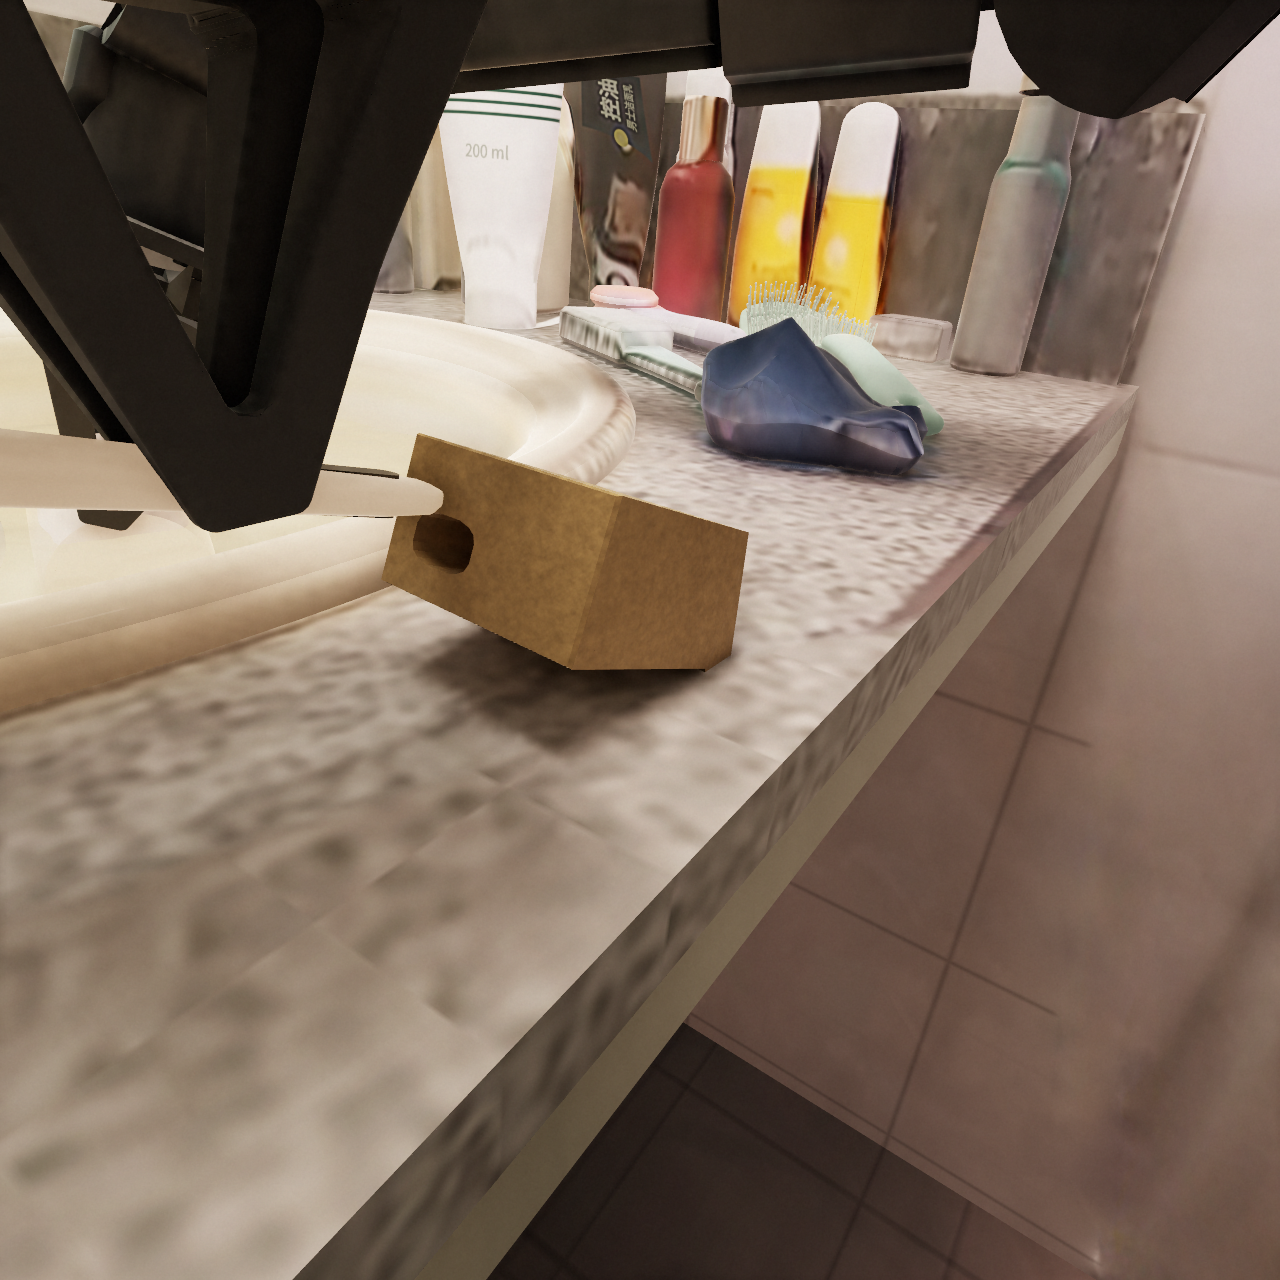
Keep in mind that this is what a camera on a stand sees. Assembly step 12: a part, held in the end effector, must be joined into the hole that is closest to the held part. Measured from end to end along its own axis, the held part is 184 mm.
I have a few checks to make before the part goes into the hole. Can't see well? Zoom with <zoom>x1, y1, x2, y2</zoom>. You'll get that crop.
<zoom>320, 370, 540, 590</zoom>
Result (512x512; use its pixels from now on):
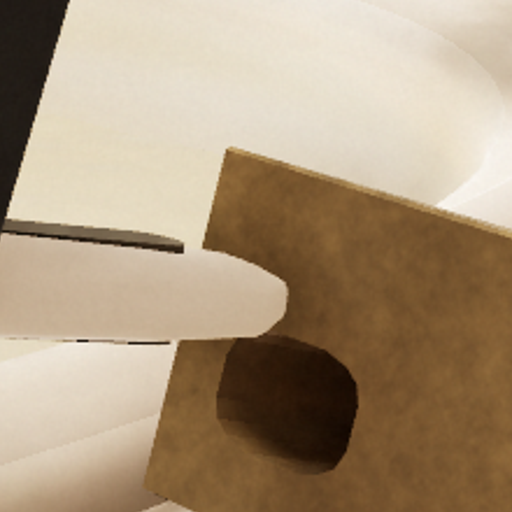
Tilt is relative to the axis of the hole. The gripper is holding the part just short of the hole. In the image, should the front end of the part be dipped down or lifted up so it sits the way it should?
down
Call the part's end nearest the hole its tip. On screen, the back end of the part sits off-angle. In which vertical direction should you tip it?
Up
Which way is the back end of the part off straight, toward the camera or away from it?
Away from the camera, by 5°.
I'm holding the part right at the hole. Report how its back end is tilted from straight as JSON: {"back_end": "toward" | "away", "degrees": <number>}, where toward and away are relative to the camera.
{"back_end": "away", "degrees": 5}
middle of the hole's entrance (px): (284, 402)
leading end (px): (269, 296)
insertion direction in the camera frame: [0.56, 0.02, 0.83]
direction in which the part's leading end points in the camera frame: [0.64, -0.08, 0.76]
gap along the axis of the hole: 2.5 mm
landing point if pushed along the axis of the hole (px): (295, 301)
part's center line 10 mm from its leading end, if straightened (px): (157, 271)
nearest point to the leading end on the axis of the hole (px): (259, 398)
